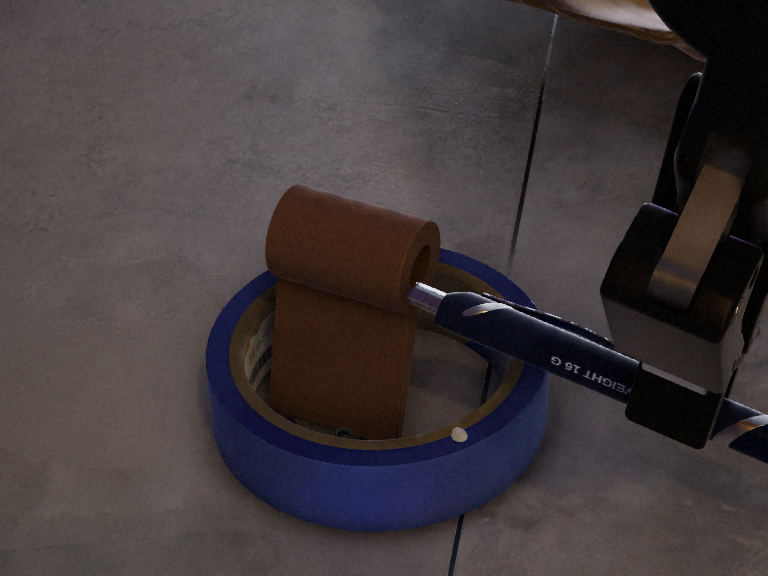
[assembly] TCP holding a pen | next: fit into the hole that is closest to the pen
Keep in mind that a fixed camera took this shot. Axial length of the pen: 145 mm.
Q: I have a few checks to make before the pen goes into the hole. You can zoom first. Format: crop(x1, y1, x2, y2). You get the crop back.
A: crop(330, 200, 540, 410)
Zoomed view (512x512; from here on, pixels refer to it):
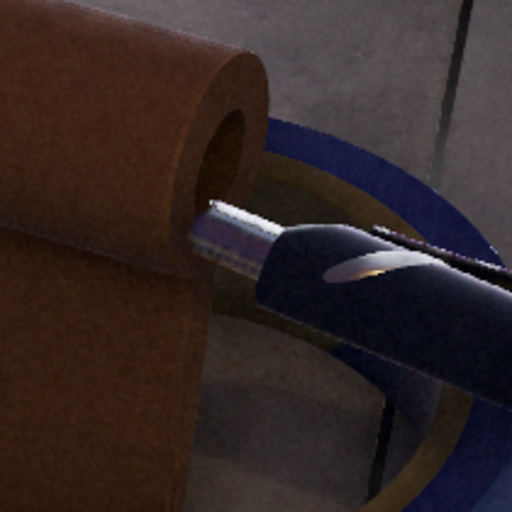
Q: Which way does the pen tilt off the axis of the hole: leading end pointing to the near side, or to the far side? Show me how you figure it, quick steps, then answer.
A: If it were straight, the pen would be seen about 70° from end-on
It's seen about 75° from end-on
Its back end leans 75 - 70 = 5° to the far side, so its leading end points to the near side
Answer: Near side
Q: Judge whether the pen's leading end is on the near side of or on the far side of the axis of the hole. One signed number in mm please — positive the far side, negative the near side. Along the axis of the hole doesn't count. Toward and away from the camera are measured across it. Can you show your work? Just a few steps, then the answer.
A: Leading end at (195, 222), hole at (220, 165)
Gap along the axis ≈ 2.0 mm
Pushed straight in, it lands at (178, 217)
Its miss has a component of 25.6 px to the near side
Scale that way ≈ 3.18 px/mm
Offset = 25.6 / 3.18 = 8.1 mm
Answer: -8.1
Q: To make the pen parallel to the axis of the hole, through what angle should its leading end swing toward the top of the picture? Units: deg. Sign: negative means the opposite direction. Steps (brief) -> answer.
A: Leading end at (195, 222)
30 mm back along its center line: (446, 327)
If it were straight, that would be at (450, 296)
The difference has a component of 31.0 px toward the bottom of the picture
At about 9.41 px/mm, that's 31.0 / 9.41 = 3.3 mm
Its back end leans asin(3.3 / 30) = 6° that way, so its leading end points toward the top of the picture
Answer: -6
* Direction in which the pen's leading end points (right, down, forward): [-0.89, -0.37, 0.27]
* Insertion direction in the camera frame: [-0.90, -0.26, 0.36]
